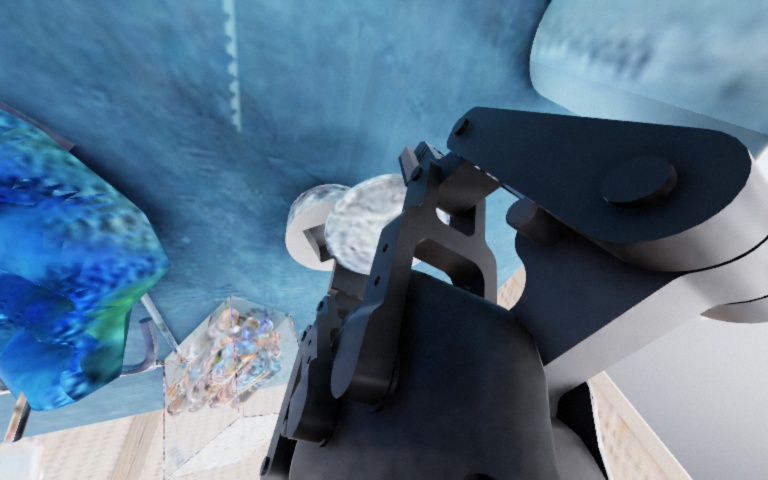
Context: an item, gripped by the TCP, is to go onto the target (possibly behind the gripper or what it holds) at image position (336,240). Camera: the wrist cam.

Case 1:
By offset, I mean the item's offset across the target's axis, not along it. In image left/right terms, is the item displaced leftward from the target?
No
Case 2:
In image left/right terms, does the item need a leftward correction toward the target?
Yes
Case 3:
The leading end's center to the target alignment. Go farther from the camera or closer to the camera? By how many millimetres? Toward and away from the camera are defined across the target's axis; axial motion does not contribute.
19.6 mm farther
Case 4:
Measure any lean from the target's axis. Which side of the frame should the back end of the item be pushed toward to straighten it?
Right
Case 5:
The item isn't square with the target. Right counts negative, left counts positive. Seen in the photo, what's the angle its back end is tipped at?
4°
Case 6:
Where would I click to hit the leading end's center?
x=388, y=229
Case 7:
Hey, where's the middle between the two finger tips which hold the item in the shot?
x=383, y=213
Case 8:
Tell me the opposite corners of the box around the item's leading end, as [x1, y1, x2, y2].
[324, 172, 446, 269]
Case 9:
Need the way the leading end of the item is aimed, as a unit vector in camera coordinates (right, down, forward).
[-0.22, -0.68, 0.70]
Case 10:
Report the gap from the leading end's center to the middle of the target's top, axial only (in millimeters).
25.9
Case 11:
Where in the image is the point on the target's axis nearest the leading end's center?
x=343, y=270
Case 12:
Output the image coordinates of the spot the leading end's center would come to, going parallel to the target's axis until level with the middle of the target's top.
x=374, y=201
